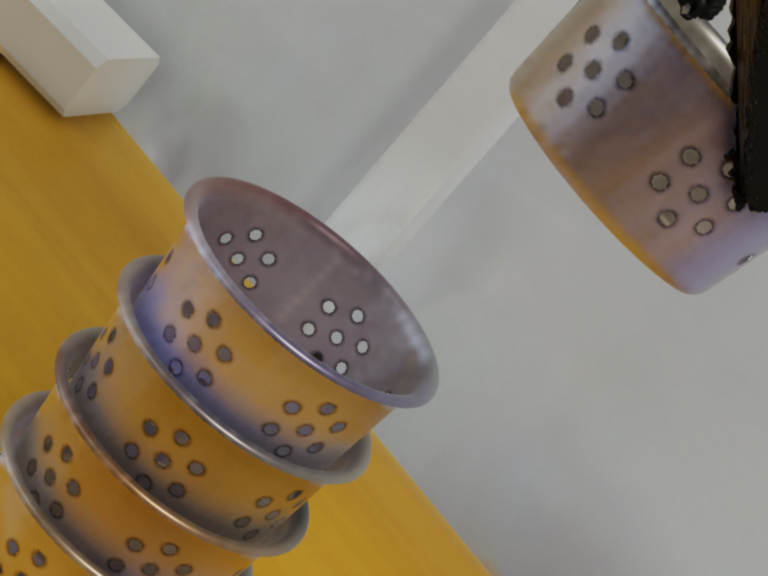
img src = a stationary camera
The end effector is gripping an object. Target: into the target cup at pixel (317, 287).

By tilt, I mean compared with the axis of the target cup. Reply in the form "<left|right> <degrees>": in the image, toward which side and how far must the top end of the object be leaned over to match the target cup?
left 7

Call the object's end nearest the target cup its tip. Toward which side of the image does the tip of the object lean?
Left

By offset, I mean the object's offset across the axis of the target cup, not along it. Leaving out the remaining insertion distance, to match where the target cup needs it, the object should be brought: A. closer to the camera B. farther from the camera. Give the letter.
B

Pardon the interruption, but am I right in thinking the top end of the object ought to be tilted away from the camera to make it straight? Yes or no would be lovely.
No

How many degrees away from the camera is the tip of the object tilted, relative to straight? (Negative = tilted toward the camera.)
-4°

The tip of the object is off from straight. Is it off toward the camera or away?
toward

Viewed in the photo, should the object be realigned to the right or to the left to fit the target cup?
Left

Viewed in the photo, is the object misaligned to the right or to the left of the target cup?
Right

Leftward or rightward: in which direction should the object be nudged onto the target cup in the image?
Leftward
